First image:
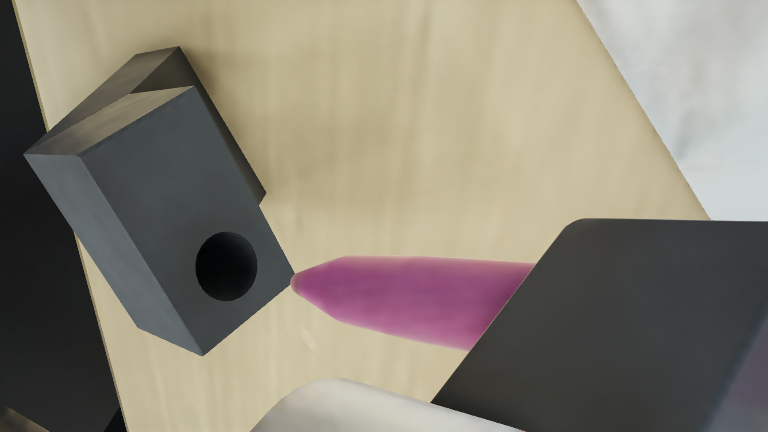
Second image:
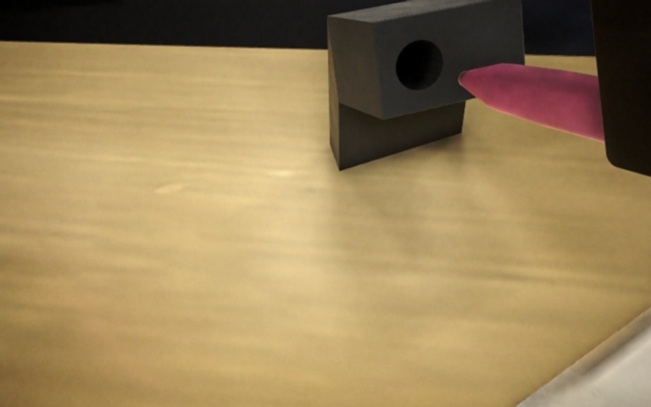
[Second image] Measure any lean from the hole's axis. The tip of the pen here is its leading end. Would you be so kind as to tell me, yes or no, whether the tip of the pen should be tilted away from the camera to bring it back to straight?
Yes
